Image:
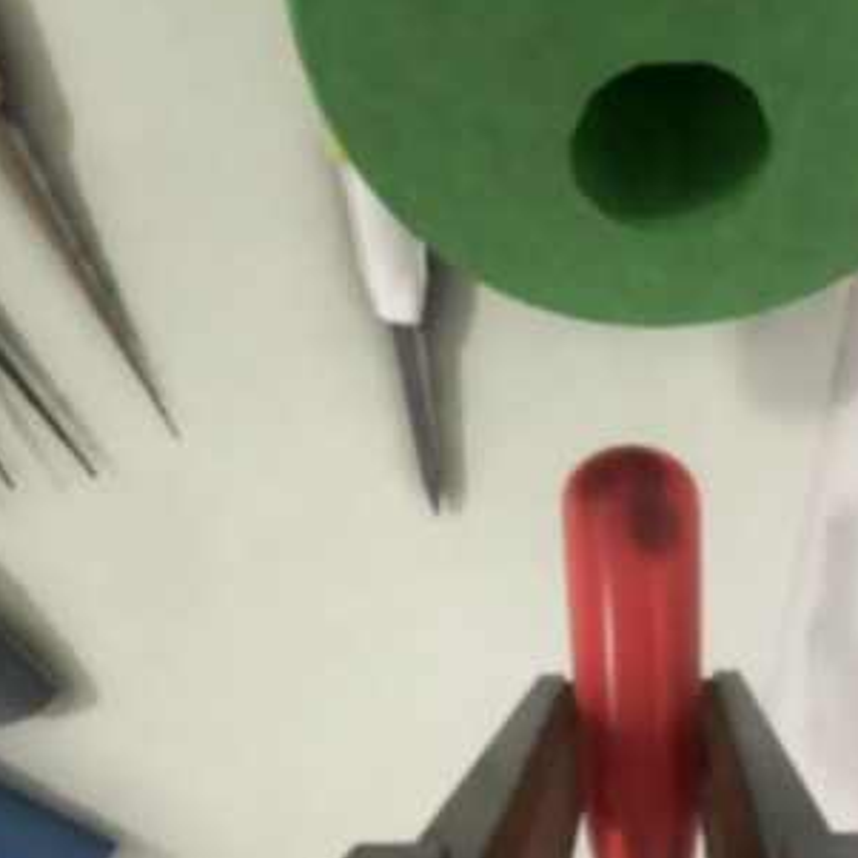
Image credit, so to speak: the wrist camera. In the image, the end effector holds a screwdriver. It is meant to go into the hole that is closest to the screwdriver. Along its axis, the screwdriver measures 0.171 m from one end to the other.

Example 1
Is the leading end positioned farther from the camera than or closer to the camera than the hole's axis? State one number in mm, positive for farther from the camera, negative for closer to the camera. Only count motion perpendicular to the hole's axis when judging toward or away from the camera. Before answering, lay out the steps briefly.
Leading end at (629, 449), hole at (670, 161)
Gap along the axis ≈ 26.1 mm
Pushed straight in, it lands at (619, 198)
Its miss has a component of 35.1 px farther from the camera
Scale that way ≈ 7.25 px/mm
Offset = 35.1 / 7.25 = 4.8 mm
=> 4.8
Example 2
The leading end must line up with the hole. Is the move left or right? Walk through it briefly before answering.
Leading end at (629, 449), hole at (670, 161)
Gap along the axis ≈ 26.1 mm
Pushed straight in, it lands at (619, 198)
Its miss has a component of 52.1 px left
Scale that way ≈ 9.11 px/mm
Offset = 52.1 / 9.11 = 5.7 mm
=> Right
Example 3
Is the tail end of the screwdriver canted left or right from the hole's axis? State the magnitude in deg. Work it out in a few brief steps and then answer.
Leading end at (629, 449)
30 mm back along its center line: (637, 688)
If it were straight, that would be at (640, 688)
The difference has a component of 2.5 px left
At about 7.25 px/mm, that's 2.5 / 7.25 = 0.3 mm
Its tail end leans asin(0.3 / 30) = 1° that way, so its leading end points right
=> Left, 1°
